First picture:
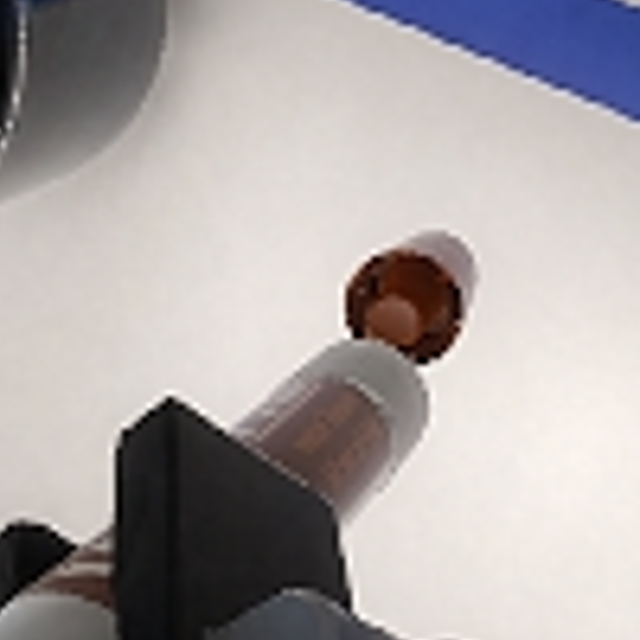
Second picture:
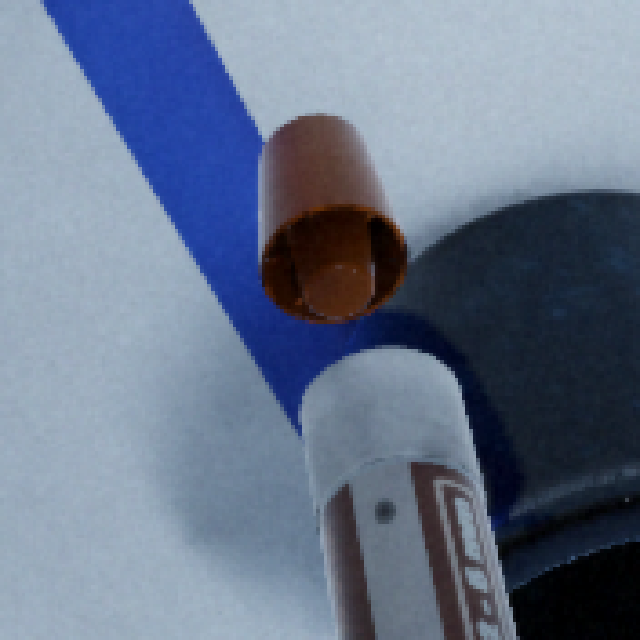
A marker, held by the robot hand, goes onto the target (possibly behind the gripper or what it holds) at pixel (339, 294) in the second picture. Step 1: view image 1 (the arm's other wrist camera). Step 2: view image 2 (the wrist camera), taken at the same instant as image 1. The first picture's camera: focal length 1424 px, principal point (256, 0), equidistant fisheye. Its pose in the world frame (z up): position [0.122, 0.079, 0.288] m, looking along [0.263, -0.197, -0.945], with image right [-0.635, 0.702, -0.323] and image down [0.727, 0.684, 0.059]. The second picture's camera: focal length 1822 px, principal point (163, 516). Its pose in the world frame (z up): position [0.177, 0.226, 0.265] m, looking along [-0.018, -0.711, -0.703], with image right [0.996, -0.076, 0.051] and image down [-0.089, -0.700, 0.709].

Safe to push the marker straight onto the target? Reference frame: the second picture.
Not yet. Tilt the marker's tail end 2 deg to the near side, pivoting on its leading end. Shift the marker 2 mm left and 4 mm to the far side. Then slide it straight on.
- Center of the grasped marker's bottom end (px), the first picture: (364, 402)
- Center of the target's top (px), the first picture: (394, 320)
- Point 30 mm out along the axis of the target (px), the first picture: (339, 383)
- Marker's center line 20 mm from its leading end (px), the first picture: (316, 452)
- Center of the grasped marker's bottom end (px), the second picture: (380, 405)
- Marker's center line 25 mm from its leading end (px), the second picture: (413, 577)
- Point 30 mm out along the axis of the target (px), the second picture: (371, 462)
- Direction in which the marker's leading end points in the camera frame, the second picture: [-0.06, -0.74, 0.67]
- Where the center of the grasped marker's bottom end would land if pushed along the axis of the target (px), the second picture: (351, 265)
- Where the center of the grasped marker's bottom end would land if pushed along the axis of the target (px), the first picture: (408, 347)
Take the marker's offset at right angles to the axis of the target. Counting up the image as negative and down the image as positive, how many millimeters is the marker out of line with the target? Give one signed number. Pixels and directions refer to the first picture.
+4 mm
